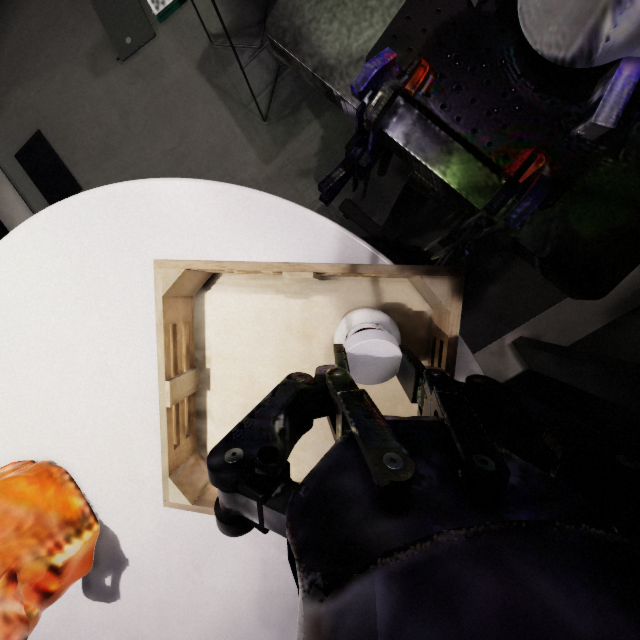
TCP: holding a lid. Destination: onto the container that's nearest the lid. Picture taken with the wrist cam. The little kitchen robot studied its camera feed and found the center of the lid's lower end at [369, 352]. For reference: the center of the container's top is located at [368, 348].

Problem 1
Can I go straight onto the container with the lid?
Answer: Not yet. Swing the lid's tail end 6° to the left and 25° toward the top of the picture, pivoting on its leading end. Then push it straight on.
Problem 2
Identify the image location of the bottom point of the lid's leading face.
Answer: [366, 374]
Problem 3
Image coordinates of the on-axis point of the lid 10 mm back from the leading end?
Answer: [372, 362]
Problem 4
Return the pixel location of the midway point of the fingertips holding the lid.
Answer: [368, 357]
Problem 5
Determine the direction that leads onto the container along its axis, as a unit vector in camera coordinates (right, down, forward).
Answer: [0.14, -0.11, 0.98]
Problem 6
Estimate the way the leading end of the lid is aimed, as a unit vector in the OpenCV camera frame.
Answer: [0.01, -0.53, 0.85]
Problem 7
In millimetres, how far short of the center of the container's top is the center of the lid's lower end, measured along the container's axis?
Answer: Can't tell exactly from nearly end-on: about 8 to 27 mm. A side view would help.
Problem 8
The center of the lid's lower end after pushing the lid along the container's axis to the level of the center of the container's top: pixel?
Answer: [368, 348]
